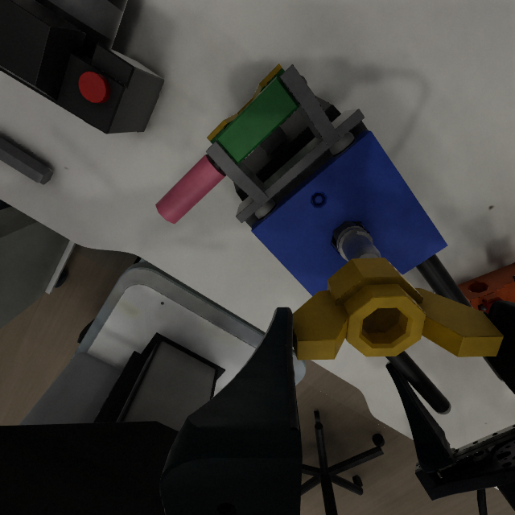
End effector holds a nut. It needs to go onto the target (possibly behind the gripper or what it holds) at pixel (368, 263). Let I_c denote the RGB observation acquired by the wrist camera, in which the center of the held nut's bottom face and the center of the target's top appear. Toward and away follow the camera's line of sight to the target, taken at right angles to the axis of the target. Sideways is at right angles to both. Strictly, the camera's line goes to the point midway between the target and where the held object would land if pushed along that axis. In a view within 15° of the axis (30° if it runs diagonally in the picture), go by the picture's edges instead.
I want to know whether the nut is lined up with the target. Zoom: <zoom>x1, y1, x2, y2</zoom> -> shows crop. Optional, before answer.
<zoom>270, 210, 450, 390</zoom>
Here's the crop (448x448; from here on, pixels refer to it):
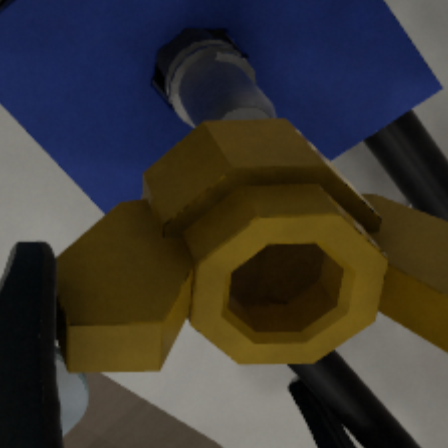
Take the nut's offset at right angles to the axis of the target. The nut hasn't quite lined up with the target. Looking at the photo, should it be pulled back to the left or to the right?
It should be pulled back to the right.
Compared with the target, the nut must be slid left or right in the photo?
Right
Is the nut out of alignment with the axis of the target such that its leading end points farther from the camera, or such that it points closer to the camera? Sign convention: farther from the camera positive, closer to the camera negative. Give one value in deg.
+1
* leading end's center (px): (233, 201)
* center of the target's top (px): (244, 131)
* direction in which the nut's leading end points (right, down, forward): [0.03, -0.41, 0.91]
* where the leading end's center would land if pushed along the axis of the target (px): (200, 146)
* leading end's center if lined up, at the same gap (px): (284, 185)
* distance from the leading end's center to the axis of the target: 9.3 mm
